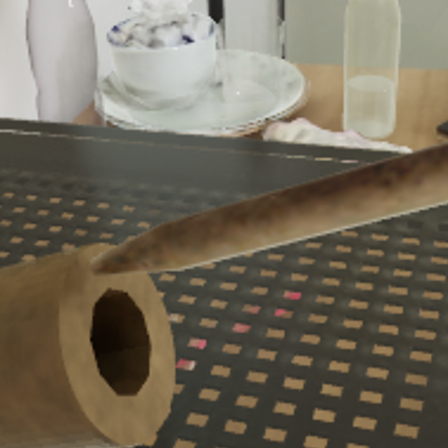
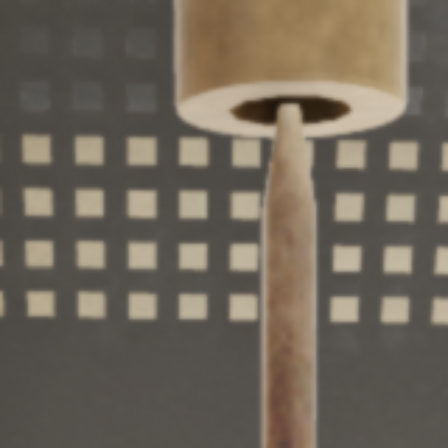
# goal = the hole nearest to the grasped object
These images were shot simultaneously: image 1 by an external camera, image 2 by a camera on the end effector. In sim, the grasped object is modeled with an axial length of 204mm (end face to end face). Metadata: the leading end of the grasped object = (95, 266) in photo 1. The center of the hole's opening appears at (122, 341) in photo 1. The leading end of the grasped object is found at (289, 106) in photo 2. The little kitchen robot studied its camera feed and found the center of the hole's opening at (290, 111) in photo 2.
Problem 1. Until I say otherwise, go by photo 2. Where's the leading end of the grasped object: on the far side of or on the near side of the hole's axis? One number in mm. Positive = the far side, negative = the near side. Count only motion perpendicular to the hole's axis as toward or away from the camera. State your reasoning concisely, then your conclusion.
Photo 2: leading end at (289, 106), hole at (290, 111)
Photo 1: leading end at (95, 266), hole at (122, 341)
Let g be the gap along the axis, d the offset away from photo 2's camera, and s the offset to the right in photo 2
s ≈ -0.1 mm
In photo 2 it looks -0.4 mm out along the axis: 0.97 g + 0.24 d = -0.4
In photo 1 it looks -6.9 mm across the axis (down is positive): 0.84 d - 0.54 s = -6.9
Solving: g = 1.6 mm, d = -8.3 mm
Answer: -8.3
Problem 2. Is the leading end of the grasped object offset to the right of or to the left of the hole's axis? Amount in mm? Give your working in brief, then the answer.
Leading end at (289, 106), hole at (290, 111)
Gap along the axis ≈ 1.7 mm
Pushed straight in, it lands at (289, 84)
Its miss has a component of 1.2 px left
Scale that way ≈ 12.42 px/mm
Offset = 1.2 / 12.42 = 0.1 mm
Answer: 0.1 mm left
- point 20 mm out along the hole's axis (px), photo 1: (325, 300)
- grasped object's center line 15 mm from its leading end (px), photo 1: (246, 227)
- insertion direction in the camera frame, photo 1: [-0.84, 0.23, 0.49]
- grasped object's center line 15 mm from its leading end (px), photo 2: (287, 298)
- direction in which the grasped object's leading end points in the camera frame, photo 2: [0.01, -1.00, -0.04]
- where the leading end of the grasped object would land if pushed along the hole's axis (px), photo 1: (79, 270)
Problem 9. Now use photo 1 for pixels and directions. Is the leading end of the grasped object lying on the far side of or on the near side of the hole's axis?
near side
